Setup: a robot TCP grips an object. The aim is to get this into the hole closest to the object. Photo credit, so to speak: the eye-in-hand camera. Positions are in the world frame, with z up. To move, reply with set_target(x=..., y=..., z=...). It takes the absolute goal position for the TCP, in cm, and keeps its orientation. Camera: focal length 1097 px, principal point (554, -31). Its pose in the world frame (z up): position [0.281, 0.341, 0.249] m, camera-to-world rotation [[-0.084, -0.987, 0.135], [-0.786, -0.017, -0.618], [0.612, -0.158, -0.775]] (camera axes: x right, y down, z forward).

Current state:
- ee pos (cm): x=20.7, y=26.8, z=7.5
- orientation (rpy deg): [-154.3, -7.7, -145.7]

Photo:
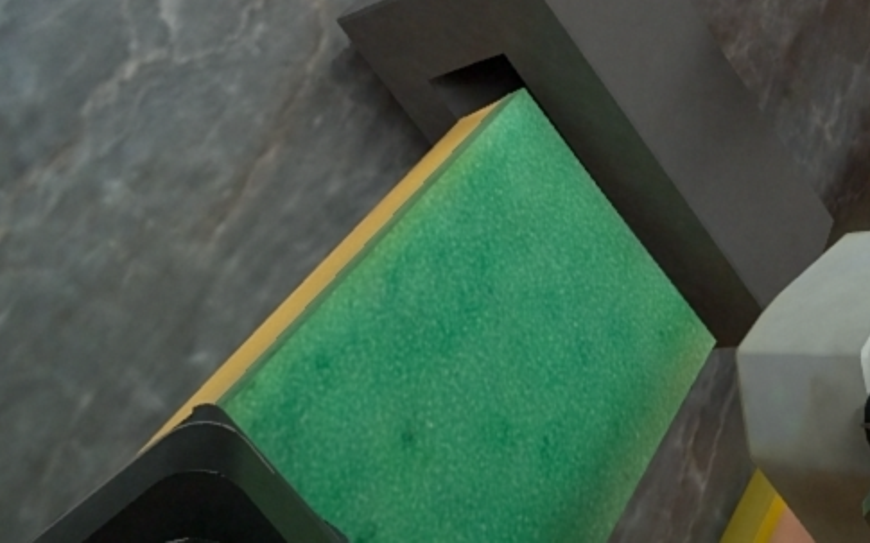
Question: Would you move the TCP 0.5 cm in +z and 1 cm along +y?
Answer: set_target(x=20.7, y=27.8, z=8.0)
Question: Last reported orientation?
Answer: [-154.3, -7.7, -145.7]
